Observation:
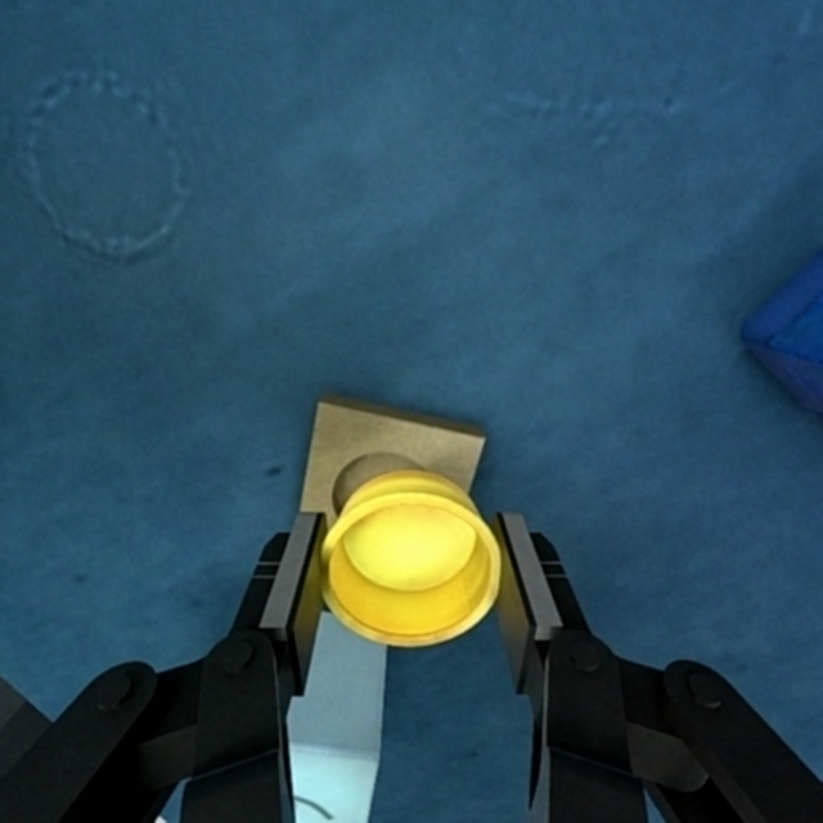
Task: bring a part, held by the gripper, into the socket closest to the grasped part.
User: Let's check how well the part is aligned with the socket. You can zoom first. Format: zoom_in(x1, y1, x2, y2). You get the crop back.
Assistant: zoom_in(260, 140, 690, 570)
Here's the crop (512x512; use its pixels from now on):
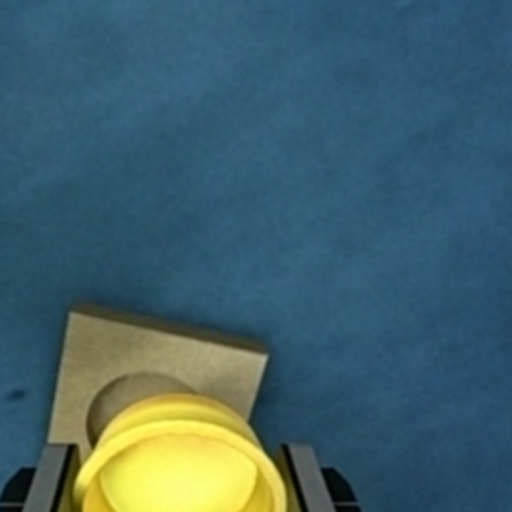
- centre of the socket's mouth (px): [147, 428]
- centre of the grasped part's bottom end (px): [178, 467]
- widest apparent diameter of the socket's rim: 124 px
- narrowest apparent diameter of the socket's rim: 109 px
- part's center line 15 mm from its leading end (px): [178, 508]
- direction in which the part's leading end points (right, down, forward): [-0.01, -0.33, 0.94]
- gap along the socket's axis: 62.6 mm
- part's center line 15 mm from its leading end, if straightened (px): [177, 507]

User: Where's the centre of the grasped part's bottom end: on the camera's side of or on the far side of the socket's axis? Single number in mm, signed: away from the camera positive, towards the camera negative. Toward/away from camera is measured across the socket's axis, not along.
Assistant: -26.5

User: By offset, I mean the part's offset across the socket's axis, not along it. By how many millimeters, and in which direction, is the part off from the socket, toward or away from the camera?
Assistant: 26.5 mm toward the camera

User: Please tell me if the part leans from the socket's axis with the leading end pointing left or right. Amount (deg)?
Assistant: left, 1 degree
